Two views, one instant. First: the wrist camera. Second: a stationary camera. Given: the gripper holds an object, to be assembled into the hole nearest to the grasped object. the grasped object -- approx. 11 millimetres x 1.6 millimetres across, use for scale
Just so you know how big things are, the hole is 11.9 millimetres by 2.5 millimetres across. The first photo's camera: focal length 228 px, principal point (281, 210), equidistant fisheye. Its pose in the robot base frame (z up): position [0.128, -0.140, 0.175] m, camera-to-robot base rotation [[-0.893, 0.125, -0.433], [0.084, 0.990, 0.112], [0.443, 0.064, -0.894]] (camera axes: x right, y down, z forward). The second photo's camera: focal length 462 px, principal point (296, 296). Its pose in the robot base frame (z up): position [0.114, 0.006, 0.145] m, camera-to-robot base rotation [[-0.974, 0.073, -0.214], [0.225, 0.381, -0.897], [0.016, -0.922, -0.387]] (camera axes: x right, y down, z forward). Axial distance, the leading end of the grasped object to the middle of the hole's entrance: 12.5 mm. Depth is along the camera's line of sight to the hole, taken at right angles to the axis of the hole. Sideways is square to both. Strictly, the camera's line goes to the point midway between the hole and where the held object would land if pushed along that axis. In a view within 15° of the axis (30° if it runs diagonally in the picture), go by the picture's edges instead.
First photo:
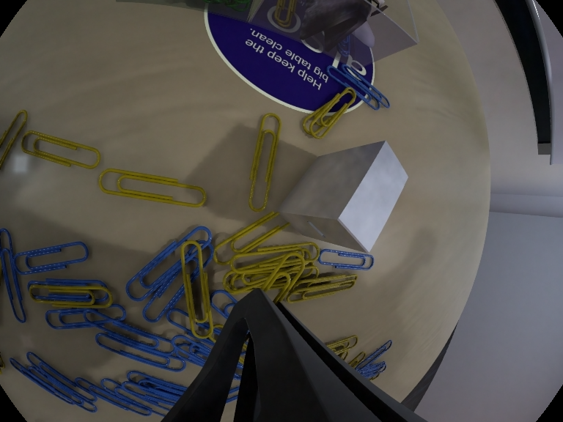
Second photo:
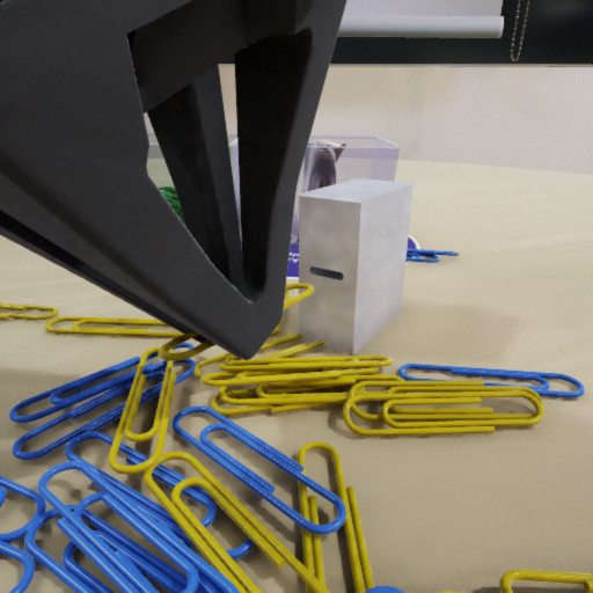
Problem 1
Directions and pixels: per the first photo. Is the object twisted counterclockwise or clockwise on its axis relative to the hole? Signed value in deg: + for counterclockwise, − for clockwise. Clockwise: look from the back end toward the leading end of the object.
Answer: +8
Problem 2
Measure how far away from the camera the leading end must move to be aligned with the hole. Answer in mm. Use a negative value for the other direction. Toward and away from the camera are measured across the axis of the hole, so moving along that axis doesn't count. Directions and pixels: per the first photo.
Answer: 0.0
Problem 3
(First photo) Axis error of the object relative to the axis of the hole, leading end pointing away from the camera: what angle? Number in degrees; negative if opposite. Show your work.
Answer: If it were straight, the object would be seen about 82° from end-on
It's seen about 82° from end-on
Its back end leans 82 - 82 = 0°
Answer: 0
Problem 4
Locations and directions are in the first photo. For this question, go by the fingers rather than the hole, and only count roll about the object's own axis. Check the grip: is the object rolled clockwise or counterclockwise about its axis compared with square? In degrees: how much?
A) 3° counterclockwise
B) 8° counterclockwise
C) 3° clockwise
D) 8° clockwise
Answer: B
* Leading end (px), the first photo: (300, 254)
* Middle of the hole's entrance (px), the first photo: (316, 229)
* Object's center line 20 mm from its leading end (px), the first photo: (271, 293)
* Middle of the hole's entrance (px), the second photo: (326, 273)
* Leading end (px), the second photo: (304, 285)
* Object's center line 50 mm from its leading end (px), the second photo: (168, 357)
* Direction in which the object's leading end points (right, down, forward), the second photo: [0.55, -0.30, 0.78]
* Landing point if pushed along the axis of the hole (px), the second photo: (327, 273)
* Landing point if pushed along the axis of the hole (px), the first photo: (317, 230)
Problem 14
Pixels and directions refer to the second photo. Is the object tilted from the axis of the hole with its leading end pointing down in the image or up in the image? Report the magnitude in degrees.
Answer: Down, 1°
